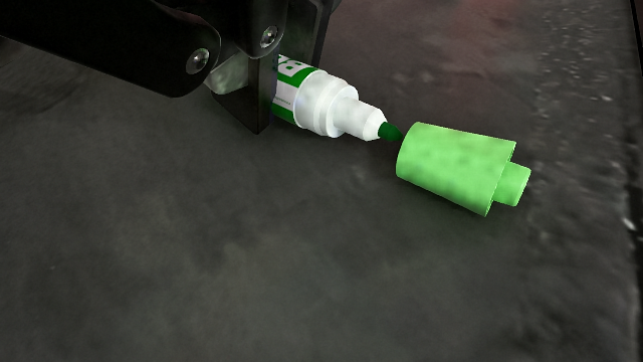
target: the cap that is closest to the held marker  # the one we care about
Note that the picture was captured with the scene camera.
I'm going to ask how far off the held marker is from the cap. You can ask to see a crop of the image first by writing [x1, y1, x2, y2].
[290, 70, 440, 220]
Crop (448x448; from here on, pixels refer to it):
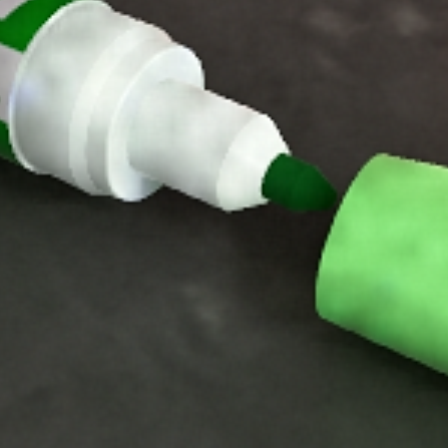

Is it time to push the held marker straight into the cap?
Not yet. Swing the held marker's rear end 5 degrees down in the image and 3 degrees closer to the camera, pivoting on its leading end. Shift the held marker 2 mm down in the image and 2 mm farther from the camera. Then guide it straight in.
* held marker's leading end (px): [333, 200]
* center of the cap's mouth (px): [353, 237]
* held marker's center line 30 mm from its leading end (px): [70, 89]
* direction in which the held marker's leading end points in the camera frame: [0.77, 0.43, -0.48]
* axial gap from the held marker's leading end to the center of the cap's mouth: 2 mm
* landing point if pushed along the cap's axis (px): [356, 208]
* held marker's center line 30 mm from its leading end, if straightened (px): [53, 110]
